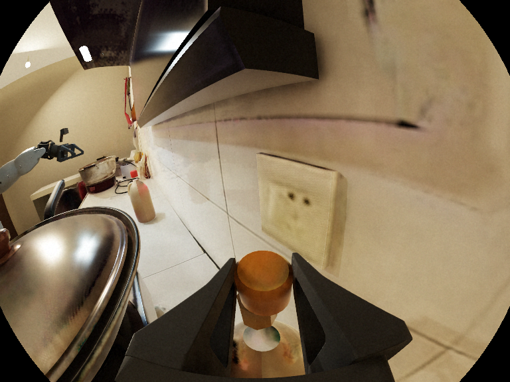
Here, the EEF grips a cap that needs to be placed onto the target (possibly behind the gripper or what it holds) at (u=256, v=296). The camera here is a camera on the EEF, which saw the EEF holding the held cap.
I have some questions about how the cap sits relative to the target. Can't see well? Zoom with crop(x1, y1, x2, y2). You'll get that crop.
crop(200, 220, 320, 340)
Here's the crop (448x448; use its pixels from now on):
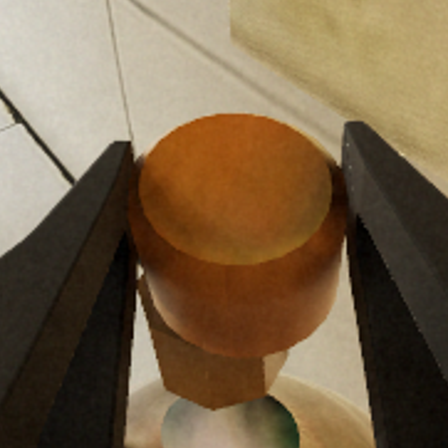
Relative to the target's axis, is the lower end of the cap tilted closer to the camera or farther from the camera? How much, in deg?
9° farther
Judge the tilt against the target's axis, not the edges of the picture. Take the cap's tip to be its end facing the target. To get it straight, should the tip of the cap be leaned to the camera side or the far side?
Lean it 9° to the camera side.
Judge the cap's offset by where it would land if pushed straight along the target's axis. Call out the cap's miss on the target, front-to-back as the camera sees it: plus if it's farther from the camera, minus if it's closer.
-3 mm
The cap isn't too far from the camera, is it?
No, it isn't.
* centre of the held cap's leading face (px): (243, 273)
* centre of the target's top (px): (210, 286)
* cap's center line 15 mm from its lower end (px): (244, 230)
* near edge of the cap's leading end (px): (253, 358)
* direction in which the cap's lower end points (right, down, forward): [0.03, 0.86, 0.51]
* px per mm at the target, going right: 5.4
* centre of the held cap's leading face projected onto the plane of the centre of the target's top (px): (245, 295)
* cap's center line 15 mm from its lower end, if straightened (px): (239, 220)
